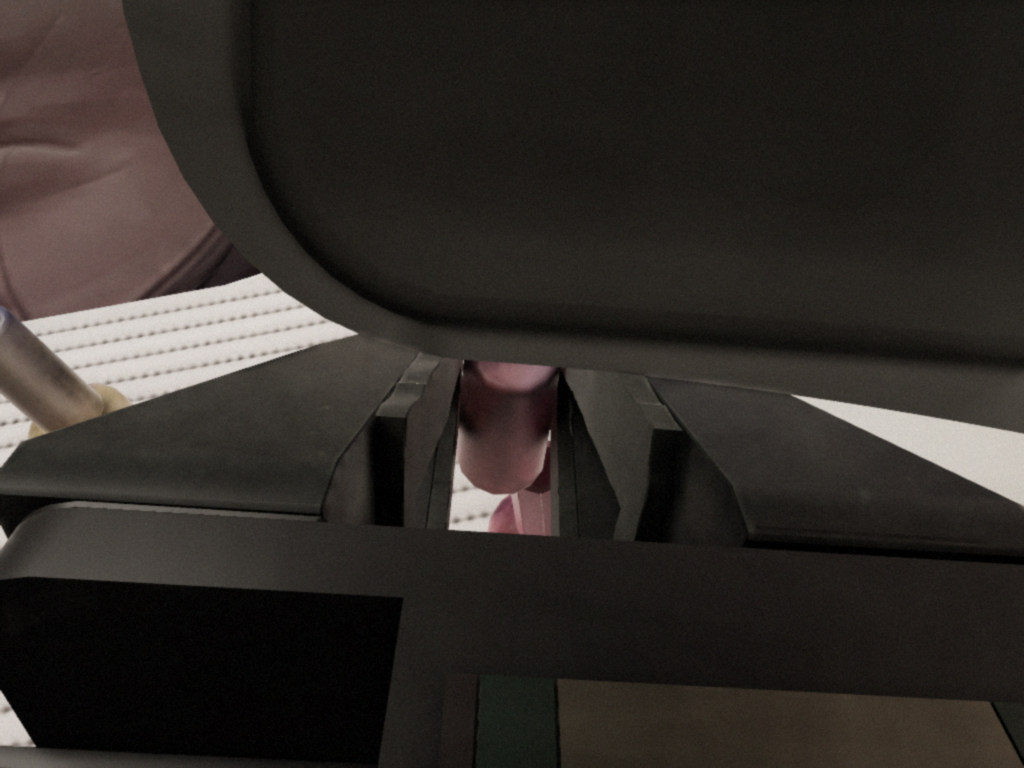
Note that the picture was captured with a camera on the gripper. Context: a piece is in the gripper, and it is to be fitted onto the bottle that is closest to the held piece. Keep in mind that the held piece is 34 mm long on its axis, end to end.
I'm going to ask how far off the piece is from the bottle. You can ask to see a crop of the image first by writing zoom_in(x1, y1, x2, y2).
zoom_in(330, 290, 620, 580)
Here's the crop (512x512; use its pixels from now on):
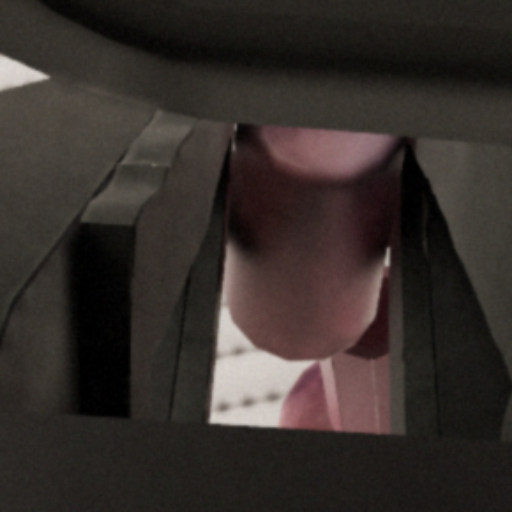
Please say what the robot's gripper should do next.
Tilt the piece's top 8° left and 2° away from the camera, pivoting on its bottom. Shift the piece 6.8 mm right and 2.2 mm away from the camera. Then slide it straight on.
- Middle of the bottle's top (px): x=367, y=309
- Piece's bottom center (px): x=301, y=292
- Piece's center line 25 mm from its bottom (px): x=318, y=160
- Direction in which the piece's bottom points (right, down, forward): [-0.07, 0.54, 0.84]
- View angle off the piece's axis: 27°
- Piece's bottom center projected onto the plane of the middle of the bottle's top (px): x=308, y=334
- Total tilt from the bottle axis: 9°
